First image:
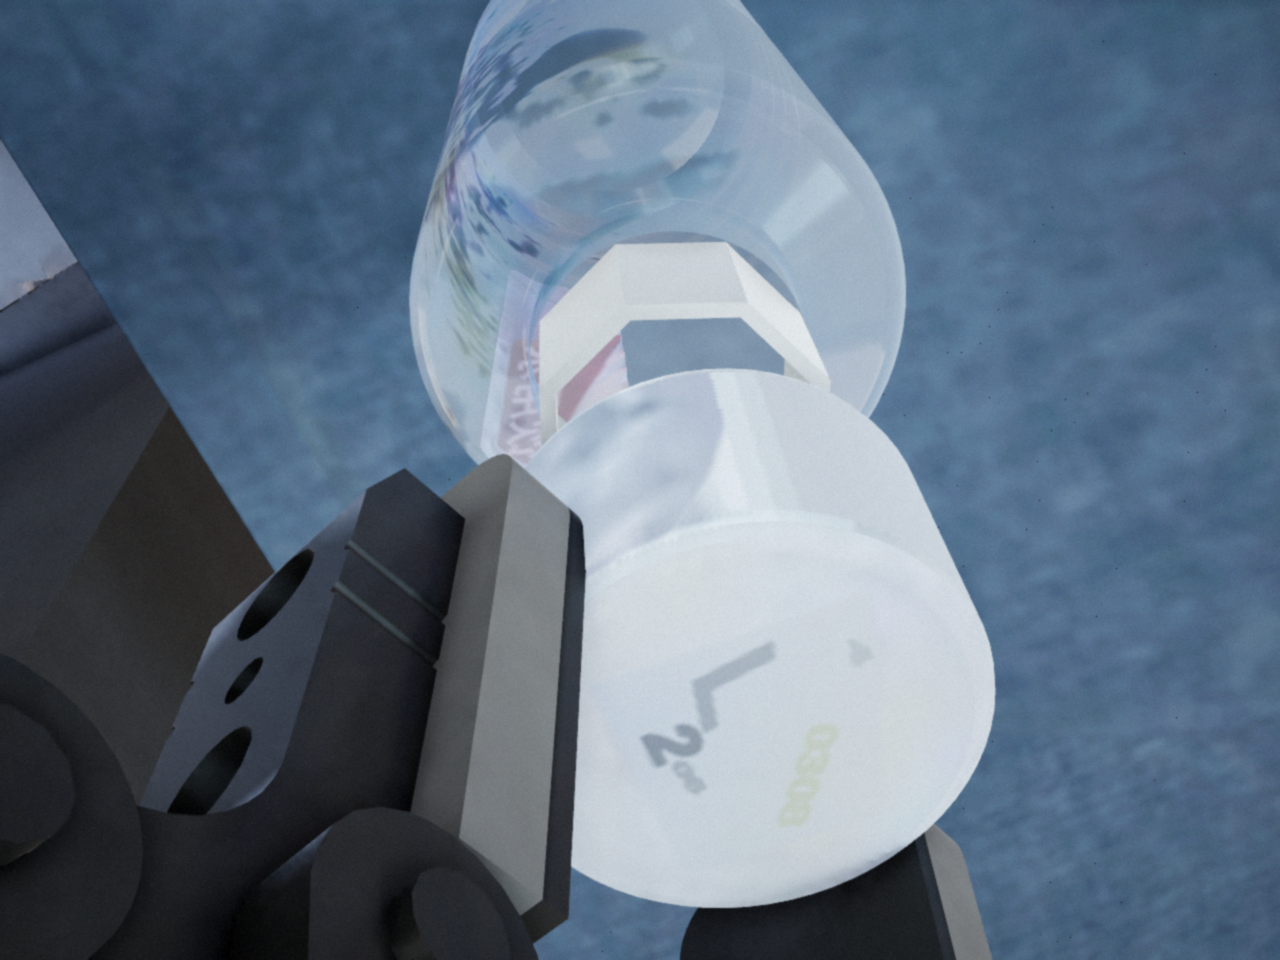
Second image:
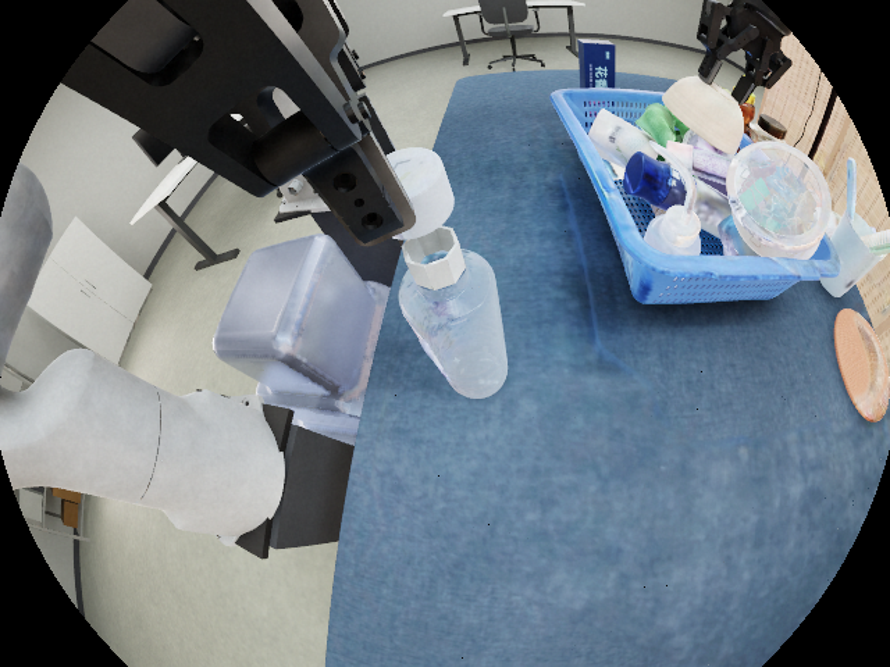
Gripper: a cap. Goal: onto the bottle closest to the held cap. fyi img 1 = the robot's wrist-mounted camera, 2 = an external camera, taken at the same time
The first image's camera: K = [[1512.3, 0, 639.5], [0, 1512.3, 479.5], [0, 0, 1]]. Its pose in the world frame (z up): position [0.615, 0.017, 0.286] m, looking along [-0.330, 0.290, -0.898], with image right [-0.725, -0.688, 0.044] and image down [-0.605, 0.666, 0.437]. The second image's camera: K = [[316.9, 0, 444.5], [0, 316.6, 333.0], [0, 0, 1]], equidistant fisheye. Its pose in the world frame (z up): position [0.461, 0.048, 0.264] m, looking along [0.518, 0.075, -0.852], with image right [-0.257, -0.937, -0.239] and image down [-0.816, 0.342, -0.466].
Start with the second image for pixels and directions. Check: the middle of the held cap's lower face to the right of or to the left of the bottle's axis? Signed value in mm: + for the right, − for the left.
0

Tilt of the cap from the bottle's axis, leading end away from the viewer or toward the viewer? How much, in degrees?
5.9° away

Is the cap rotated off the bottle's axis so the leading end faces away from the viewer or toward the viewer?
Away

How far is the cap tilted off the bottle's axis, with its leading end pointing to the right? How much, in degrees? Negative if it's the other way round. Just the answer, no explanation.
2.5

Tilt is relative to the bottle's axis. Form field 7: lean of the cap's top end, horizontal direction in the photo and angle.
Left, 2.5°
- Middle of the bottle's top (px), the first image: (686, 442)
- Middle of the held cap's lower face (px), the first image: (707, 552)
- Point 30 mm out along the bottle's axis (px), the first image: (717, 616)
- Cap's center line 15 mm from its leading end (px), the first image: (736, 676)
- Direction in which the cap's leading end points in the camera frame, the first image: [-0.09, -0.52, 0.85]
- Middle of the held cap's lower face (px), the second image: (415, 210)
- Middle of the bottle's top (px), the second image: (429, 244)
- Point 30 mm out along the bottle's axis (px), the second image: (408, 194)
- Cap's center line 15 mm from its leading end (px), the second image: (403, 184)
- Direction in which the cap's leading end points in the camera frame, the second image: [0.25, 0.36, 0.90]
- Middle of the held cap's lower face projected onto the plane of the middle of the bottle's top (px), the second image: (429, 244)
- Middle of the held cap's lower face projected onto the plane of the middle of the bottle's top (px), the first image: (687, 439)
